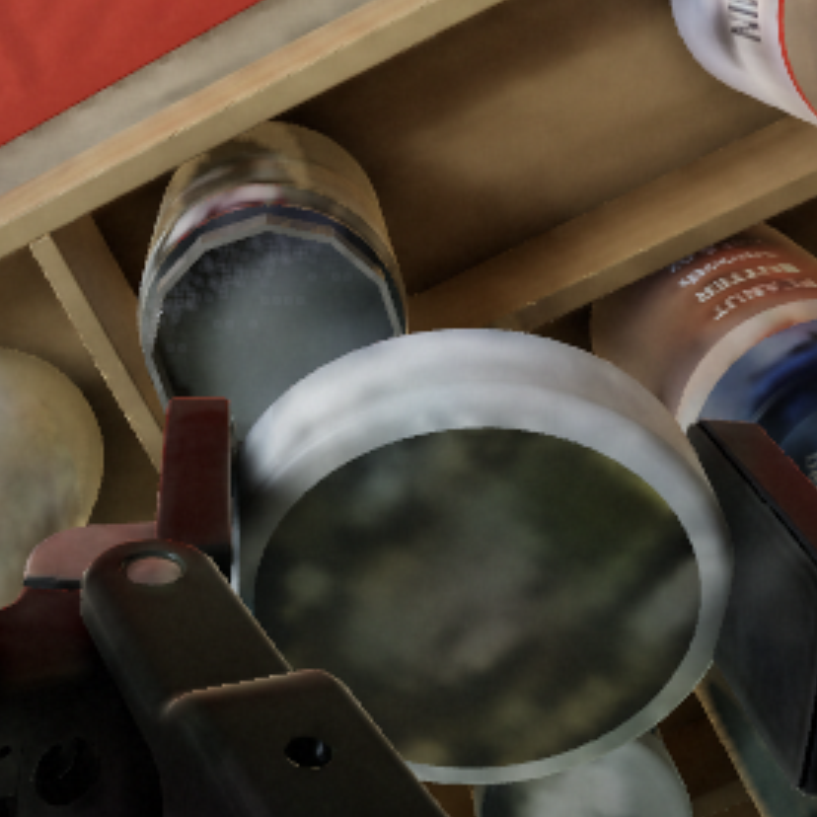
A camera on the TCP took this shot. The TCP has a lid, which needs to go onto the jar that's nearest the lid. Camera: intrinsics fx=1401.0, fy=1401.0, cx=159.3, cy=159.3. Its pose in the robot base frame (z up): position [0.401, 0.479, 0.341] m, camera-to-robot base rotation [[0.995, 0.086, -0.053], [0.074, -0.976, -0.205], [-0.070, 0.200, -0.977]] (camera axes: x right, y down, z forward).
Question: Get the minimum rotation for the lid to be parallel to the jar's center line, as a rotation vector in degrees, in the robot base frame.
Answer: [-14, -1, 0]
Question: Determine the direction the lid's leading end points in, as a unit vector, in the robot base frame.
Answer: [-0.02, 0.24, -0.97]
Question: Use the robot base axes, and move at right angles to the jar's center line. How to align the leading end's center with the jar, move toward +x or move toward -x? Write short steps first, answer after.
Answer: Move to the right ≈ -21.7 mm, along [0.97, 0.24, 0.00]
Move further from the camera ≈ 11.6 mm, along [0.24, -0.97, 0.00]
x: -21.7 × 0.97 + 11.6 × 0.24 = -18.3 mm
Final answer: -x
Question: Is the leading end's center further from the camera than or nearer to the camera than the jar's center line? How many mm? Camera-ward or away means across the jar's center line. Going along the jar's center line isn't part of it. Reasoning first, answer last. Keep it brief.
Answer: Leading end at (457, 531), jar at (273, 350)
Gap along the axis ≈ 102.8 mm
Pushed straight on, it lands at (380, 275)
Its miss has a component of 59.7 px nearer to the camera
Scale that way ≈ 5.16 px/mm
Offset = 59.7 / 5.16 = 11.6 mm
Final answer: Nearer, 11.6 mm
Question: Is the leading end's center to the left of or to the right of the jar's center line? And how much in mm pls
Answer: Right, 21.7 mm
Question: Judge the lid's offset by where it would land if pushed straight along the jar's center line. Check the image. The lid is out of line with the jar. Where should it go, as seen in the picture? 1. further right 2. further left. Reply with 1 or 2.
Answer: 2
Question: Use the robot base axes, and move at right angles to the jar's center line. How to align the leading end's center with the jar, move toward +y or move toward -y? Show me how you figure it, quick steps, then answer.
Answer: Move to the right ≈ -21.7 mm, along [0.97, 0.24, 0.00]
Move further from the camera ≈ 11.6 mm, along [0.24, -0.97, 0.00]
y: -21.7 × 0.24 + 11.6 × -0.97 = -16.5 mm
Final answer: -y
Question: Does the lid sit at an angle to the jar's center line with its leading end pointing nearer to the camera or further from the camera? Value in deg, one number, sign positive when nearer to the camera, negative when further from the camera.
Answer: +14
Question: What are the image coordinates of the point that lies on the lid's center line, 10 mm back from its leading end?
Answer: (469, 595)
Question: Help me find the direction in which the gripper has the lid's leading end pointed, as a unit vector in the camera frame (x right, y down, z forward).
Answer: [0.07, -0.43, 0.90]
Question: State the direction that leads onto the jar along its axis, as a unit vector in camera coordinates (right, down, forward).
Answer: [0.07, -0.20, 0.98]
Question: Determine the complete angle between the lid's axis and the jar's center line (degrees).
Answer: 14°
